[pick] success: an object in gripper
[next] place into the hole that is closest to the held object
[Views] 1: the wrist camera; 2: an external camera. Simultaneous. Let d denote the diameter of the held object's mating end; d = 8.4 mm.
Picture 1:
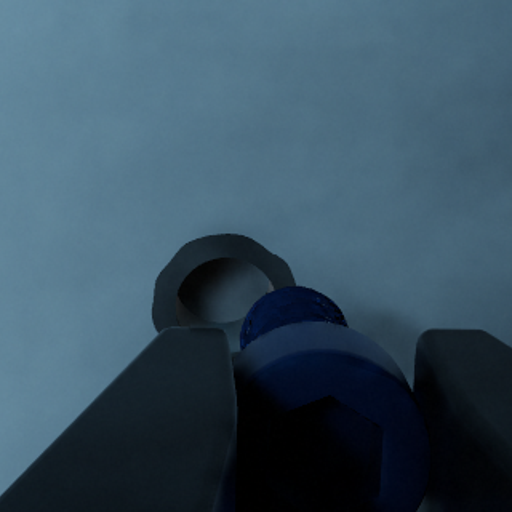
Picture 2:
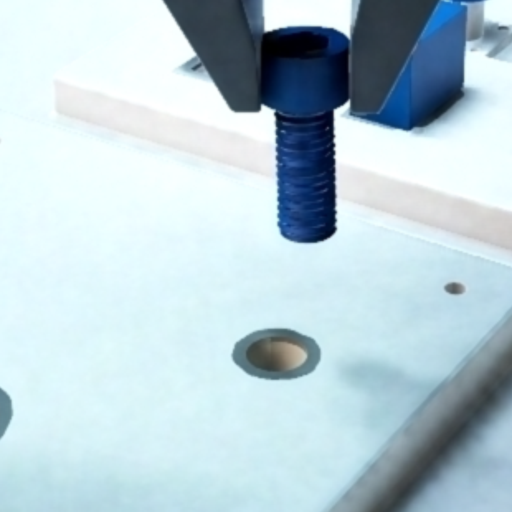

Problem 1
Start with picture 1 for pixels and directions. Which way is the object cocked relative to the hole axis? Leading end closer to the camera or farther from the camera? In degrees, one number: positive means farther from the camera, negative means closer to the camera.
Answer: 5
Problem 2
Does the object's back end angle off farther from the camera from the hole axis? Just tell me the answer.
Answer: No
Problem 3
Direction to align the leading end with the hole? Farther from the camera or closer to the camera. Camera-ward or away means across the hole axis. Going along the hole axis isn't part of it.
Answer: Farther
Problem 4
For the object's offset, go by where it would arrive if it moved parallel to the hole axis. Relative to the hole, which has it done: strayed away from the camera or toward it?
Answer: toward
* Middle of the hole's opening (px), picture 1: [226, 307]
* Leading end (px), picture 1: [294, 338]
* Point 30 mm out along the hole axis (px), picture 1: [246, 432]
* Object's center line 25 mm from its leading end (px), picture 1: [321, 433]
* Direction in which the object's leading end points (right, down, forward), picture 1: [0.03, -0.07, 1.00]
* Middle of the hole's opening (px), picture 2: [276, 353]
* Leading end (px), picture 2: [307, 230]
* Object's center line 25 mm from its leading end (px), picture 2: [304, 62]
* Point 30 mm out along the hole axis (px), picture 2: [275, 170]
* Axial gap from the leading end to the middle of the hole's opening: 18.8 mm
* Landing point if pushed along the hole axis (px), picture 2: [307, 341]
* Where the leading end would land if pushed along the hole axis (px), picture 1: [275, 271]
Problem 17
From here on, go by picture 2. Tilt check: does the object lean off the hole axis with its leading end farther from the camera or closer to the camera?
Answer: Closer
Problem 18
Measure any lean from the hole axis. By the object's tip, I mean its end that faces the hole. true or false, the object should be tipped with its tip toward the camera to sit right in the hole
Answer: false
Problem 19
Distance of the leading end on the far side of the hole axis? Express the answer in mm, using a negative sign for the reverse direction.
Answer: 3.0
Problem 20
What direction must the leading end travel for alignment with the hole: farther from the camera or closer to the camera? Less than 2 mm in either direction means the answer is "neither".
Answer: Closer
